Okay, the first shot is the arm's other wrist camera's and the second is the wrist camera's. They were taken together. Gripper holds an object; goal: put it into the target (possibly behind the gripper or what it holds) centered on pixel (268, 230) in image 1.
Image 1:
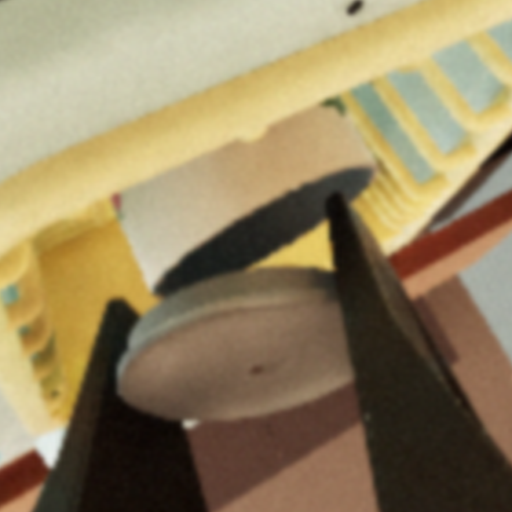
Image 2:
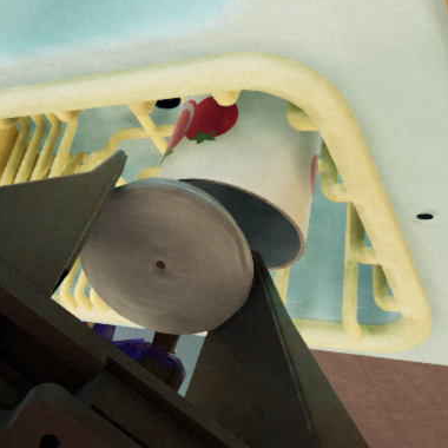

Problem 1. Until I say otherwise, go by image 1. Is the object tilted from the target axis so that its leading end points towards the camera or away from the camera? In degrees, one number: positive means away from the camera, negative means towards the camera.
17
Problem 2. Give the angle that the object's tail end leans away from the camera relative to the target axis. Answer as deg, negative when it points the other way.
-17
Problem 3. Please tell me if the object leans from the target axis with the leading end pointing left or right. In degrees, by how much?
15° right
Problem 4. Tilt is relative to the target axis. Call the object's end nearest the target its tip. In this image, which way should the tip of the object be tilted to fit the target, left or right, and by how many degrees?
Left, 15 degrees
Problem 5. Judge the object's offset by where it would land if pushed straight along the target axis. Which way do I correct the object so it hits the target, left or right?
right
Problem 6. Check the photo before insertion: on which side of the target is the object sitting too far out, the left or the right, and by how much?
The left, 10.1 mm
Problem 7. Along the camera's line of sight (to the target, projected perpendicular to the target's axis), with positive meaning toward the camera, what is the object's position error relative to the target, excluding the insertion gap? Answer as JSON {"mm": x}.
{"mm": -8.4}
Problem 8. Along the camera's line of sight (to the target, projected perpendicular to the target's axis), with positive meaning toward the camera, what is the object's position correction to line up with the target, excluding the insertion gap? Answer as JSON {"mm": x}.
{"mm": 8.4}
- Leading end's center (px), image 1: [248, 324]
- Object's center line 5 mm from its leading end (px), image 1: [253, 353]
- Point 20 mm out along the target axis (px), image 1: [326, 343]
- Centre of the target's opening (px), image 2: [223, 226]
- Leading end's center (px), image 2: [168, 244]
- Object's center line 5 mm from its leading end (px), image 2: [163, 257]
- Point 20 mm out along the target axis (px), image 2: [206, 298]
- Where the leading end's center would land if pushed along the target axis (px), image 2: [179, 209]
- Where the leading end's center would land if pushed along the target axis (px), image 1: [221, 267]
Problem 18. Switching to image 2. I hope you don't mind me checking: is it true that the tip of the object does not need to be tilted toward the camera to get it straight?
No
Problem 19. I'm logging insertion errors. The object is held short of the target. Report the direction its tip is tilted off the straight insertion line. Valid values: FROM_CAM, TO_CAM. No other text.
FROM_CAM
